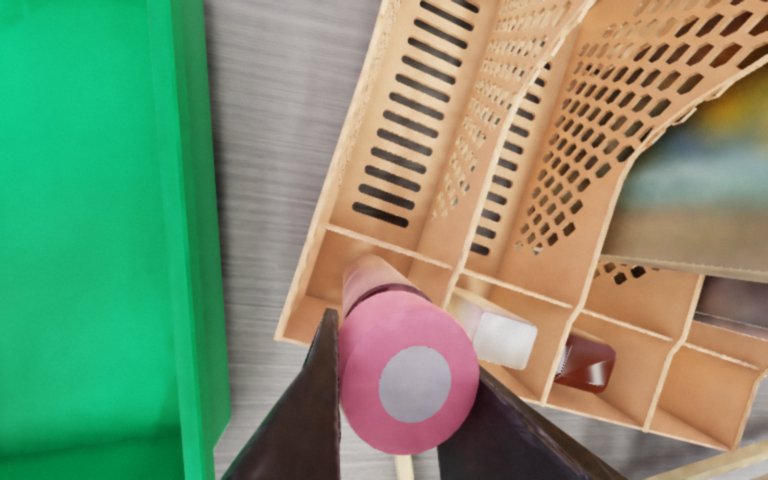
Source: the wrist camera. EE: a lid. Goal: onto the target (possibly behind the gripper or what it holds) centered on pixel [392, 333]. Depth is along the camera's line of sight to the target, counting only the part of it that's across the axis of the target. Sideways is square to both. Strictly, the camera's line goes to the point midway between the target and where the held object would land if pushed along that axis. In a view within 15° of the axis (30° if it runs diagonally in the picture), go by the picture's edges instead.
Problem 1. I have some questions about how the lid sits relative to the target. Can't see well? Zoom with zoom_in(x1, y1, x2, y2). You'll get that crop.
zoom_in(240, 210, 460, 430)
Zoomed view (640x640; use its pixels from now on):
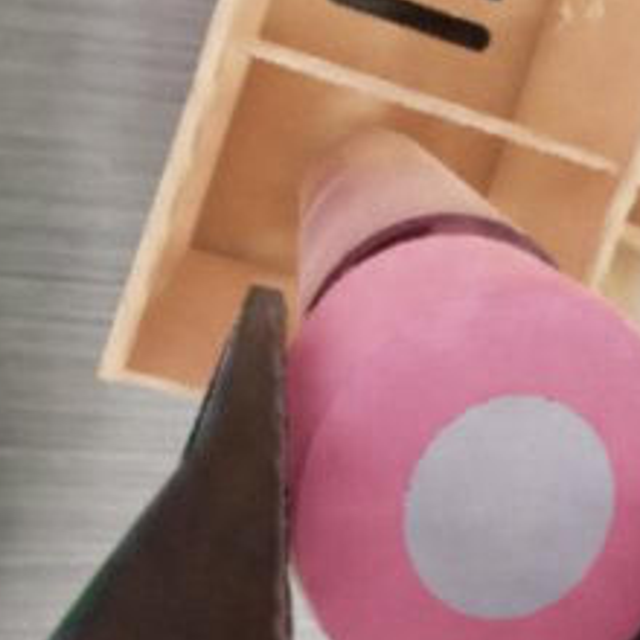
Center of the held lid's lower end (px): (447, 404)
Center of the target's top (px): (444, 357)
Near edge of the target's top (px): (387, 224)
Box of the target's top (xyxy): [295, 212, 585, 501]
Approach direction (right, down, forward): [-0.15, -0.05, 0.99]
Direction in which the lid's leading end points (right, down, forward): [-0.22, 0.00, 0.98]
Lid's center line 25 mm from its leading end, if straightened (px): (495, 522)
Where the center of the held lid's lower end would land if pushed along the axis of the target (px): (437, 378)

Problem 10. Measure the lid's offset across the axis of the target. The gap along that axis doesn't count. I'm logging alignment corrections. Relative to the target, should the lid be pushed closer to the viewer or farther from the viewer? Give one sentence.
It should be pushed closer to the viewer.

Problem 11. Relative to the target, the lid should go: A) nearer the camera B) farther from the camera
A

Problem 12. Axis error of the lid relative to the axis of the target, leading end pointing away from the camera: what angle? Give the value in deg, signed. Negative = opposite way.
1

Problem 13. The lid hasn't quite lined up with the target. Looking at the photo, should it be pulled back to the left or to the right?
It should be pulled back to the right.
